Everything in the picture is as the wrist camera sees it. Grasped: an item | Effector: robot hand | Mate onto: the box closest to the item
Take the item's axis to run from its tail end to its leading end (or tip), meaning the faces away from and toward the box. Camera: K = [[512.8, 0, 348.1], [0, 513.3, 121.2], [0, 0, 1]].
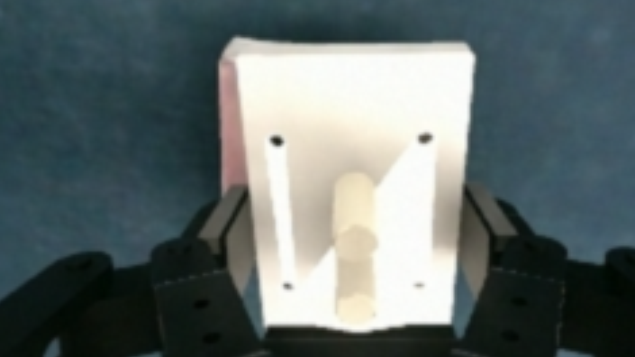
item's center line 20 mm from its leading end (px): (356, 243)
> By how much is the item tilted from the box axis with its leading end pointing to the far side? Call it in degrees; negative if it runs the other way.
1
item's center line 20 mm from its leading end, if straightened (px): (356, 244)
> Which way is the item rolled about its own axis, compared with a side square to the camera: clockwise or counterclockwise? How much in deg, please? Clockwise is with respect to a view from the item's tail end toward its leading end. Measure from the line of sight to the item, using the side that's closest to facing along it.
0 degrees
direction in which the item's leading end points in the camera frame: [0.00, -0.41, 0.91]
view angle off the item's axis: 33 degrees
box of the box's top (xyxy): [217, 59, 397, 272]
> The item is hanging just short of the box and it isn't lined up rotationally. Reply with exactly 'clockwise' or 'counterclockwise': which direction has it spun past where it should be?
counterclockwise
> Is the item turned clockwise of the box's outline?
No.
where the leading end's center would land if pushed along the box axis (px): (355, 182)
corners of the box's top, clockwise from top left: (217, 59), (397, 74), (371, 272), (222, 260)
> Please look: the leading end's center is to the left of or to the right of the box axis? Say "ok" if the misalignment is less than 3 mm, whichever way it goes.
right
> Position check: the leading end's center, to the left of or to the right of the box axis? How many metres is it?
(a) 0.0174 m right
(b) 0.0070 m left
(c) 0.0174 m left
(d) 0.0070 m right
a
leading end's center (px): (356, 202)
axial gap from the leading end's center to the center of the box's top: 0.0111 m
